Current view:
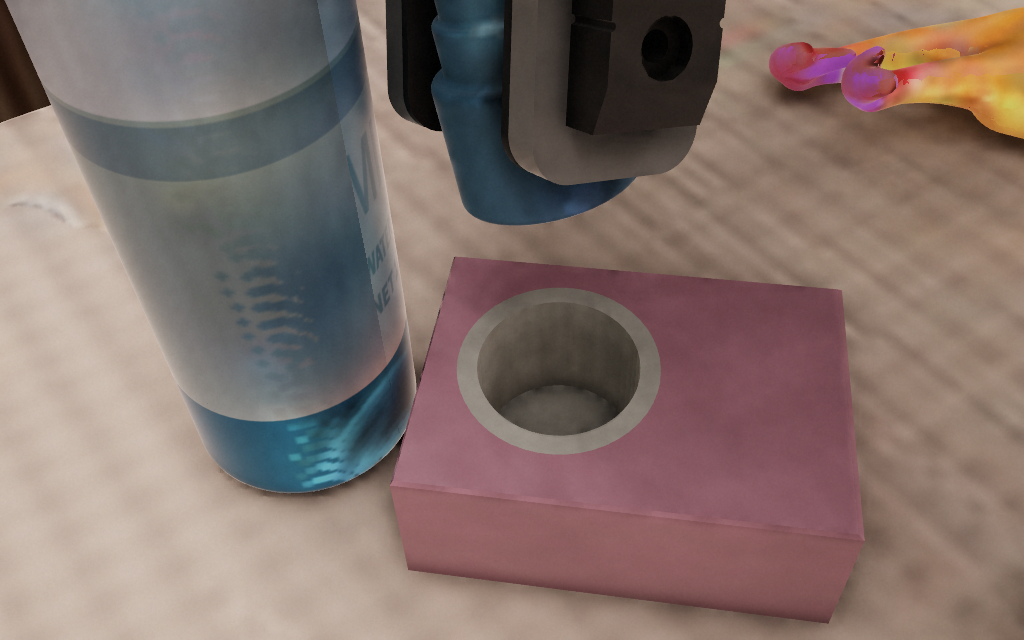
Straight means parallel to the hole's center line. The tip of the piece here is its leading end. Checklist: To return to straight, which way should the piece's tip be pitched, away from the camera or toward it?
The tip should be pitched 16.6° away from the camera.
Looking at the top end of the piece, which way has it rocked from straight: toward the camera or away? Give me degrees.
Away from the camera, 16.6°
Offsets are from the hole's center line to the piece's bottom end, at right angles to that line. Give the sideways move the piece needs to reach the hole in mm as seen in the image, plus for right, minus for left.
+0.9 mm
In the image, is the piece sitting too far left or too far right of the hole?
Left
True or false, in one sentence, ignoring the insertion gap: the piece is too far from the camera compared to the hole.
True, it is too far from the camera.
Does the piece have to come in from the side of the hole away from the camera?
Yes
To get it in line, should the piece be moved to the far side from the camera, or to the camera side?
To the camera side, 4.0 mm.
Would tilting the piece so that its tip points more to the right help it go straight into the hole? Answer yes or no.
no
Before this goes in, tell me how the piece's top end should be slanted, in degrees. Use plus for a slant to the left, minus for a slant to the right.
-12.0°
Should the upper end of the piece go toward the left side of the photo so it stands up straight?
No
